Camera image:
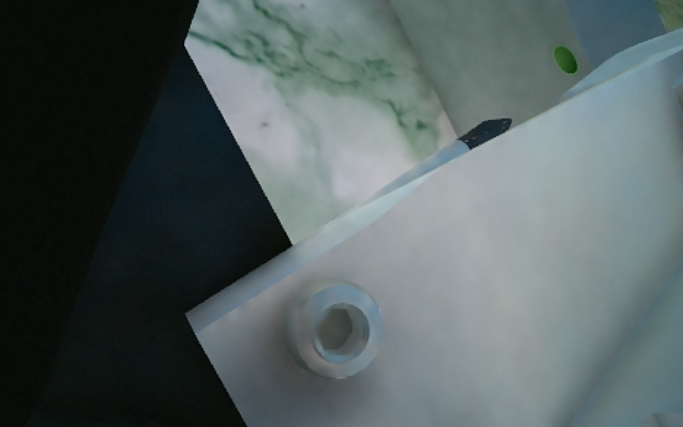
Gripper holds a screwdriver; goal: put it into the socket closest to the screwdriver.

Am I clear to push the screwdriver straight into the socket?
No. Swing the screwdriver's back end 10° to the far side, pivoting on its leading end. Shift the screwdriver 4.0 mm toward the top of the picture and 0.6 mm to the far side. Then guide it straight in.
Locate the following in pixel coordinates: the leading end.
(510, 120)
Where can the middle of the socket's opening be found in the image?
(565, 60)
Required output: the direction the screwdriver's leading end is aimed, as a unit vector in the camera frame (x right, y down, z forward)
[0.76, -0.48, 0.43]
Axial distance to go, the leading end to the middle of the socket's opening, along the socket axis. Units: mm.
19.6 mm
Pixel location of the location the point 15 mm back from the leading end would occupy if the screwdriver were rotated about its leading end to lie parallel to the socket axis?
(456, 156)
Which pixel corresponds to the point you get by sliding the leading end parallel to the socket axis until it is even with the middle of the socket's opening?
(577, 74)
